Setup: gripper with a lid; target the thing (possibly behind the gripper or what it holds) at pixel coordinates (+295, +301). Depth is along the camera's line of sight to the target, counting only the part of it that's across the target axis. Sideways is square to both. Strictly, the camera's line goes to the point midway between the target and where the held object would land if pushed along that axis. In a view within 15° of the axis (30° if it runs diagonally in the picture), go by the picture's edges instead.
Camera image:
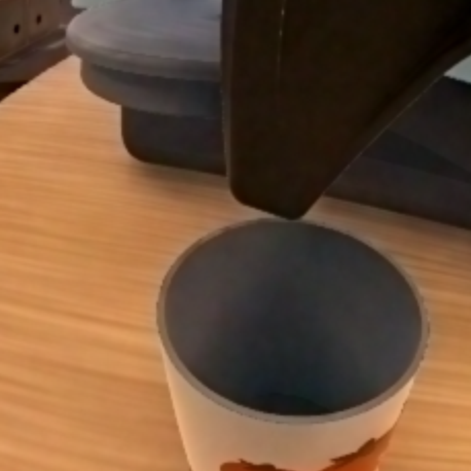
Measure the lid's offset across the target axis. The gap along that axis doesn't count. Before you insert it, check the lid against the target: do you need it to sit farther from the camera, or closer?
Closer
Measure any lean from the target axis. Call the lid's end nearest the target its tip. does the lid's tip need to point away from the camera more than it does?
yes
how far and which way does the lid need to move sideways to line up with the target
17 mm right
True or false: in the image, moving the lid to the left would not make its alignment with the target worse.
False
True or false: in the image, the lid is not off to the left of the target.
False
